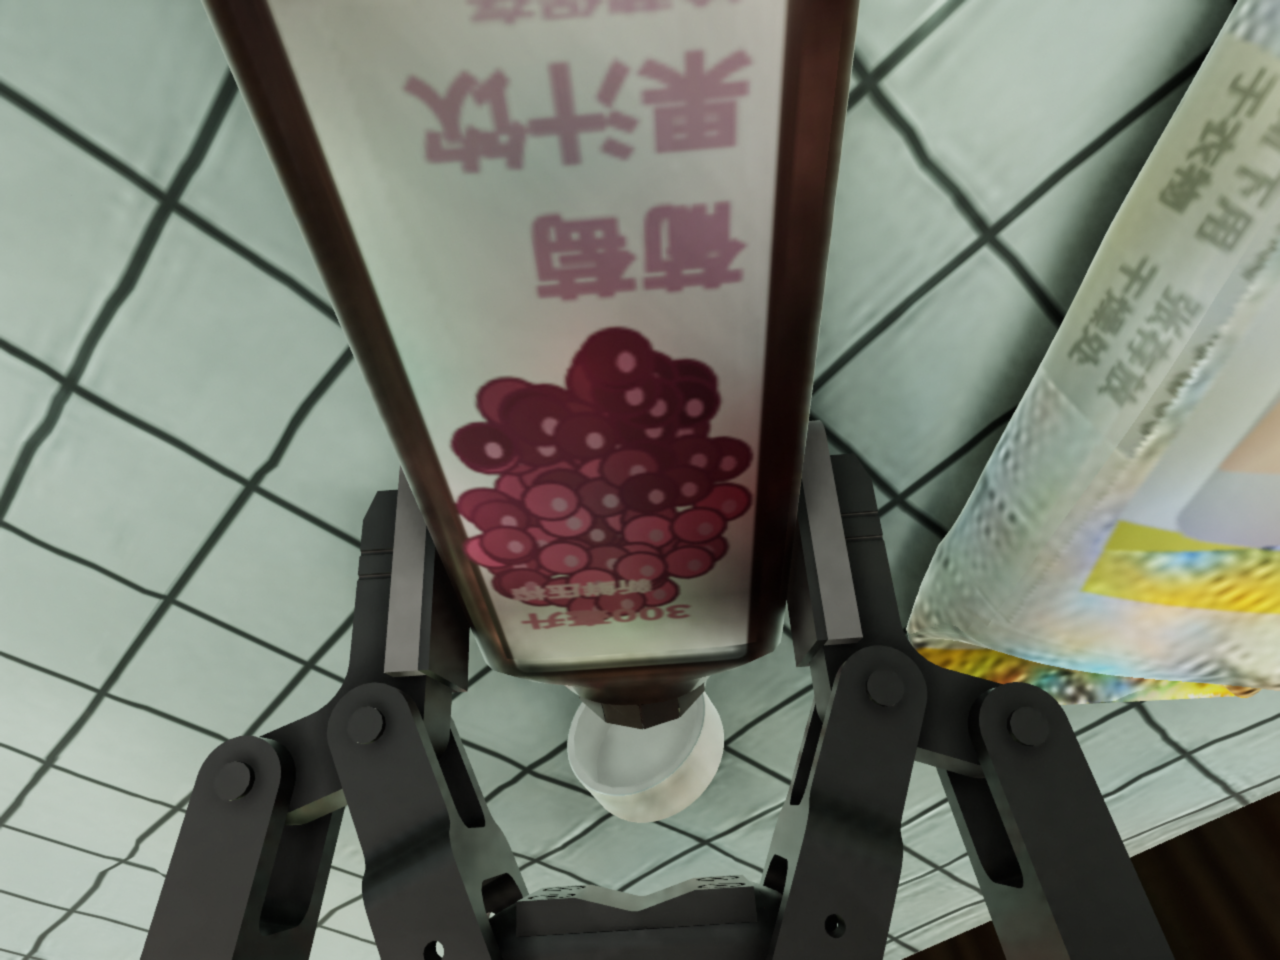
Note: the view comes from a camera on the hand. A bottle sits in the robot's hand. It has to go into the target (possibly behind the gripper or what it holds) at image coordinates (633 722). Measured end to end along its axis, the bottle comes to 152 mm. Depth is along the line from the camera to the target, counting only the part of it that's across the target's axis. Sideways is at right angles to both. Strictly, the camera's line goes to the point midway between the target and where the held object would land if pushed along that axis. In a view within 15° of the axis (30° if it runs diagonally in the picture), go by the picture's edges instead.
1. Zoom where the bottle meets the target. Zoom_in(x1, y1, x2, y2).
zoom_in(130, 100, 850, 820)
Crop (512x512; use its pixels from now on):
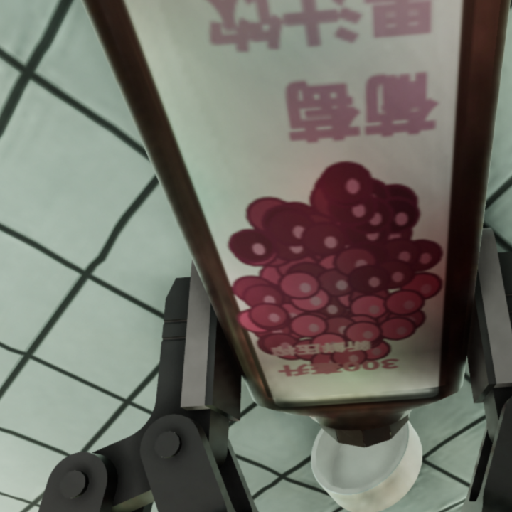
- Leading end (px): (363, 400)

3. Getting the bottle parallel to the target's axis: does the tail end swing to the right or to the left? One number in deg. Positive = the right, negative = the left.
-13

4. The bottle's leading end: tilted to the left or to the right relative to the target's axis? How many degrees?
Left, 13 degrees

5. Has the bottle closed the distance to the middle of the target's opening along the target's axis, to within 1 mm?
No

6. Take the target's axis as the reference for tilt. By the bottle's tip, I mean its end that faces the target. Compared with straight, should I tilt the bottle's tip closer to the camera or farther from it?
Closer to the camera.
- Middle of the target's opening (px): (358, 442)

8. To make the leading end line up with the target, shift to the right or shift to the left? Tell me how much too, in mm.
Left, 9 mm

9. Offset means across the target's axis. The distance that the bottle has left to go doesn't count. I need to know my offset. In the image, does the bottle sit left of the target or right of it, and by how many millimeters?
Right of it, 9 mm
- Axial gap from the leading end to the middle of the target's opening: 20 mm
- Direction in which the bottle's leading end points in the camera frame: [0.07, 0.68, 0.73]
